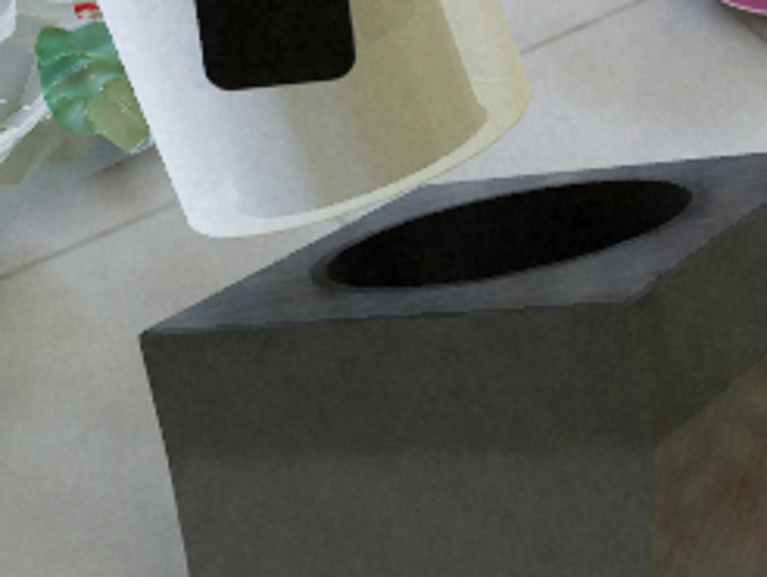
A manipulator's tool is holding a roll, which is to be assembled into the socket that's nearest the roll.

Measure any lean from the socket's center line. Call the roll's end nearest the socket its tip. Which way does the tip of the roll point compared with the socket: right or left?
Right

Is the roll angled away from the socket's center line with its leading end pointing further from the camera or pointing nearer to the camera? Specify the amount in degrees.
further, 6°

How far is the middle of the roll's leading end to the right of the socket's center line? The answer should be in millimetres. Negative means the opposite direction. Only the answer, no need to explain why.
-20.4

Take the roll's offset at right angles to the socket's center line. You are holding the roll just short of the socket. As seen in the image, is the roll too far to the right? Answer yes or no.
No
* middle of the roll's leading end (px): (361, 157)
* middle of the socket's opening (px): (508, 230)
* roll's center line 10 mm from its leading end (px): (339, 100)
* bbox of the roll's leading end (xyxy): [191, 81, 533, 240]
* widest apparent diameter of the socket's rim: 373 px
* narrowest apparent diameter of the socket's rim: 78 px
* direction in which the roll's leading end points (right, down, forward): [0.34, 0.90, 0.27]
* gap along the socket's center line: 16.6 mm
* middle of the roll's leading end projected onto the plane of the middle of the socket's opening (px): (384, 257)
